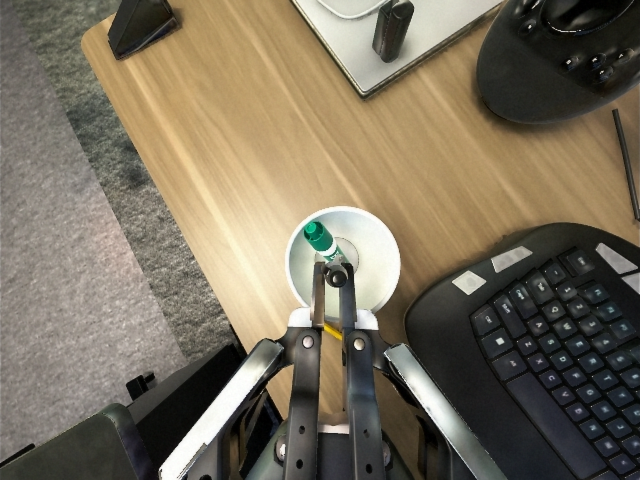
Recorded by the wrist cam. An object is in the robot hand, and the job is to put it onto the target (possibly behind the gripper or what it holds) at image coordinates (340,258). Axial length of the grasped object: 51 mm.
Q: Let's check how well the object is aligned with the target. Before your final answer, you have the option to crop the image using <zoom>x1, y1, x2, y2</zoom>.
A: <zoom>290, 210, 390, 310</zoom>
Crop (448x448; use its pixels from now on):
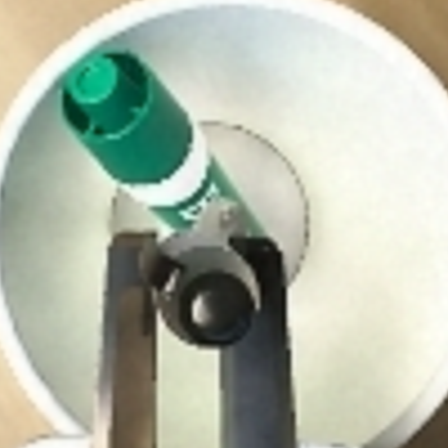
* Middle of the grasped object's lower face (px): (190, 270)
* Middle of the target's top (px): (227, 215)
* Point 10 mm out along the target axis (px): (230, 216)
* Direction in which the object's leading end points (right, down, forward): [0.02, 0.08, 1.00]
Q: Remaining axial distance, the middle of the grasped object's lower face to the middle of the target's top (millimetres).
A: Unclear when looking along the axis: probably 12 to 29 mm. A look from the side would settle it.
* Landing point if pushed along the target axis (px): (188, 259)
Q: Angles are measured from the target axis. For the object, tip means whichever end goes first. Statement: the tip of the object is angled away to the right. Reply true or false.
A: false
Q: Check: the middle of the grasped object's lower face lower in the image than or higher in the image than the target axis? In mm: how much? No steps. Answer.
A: Lower, 7.7 mm
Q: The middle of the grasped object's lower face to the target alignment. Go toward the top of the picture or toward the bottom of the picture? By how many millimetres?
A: Up, 7.7 mm
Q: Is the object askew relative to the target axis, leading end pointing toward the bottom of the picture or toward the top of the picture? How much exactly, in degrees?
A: Down, 1 deg
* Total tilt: 2 deg
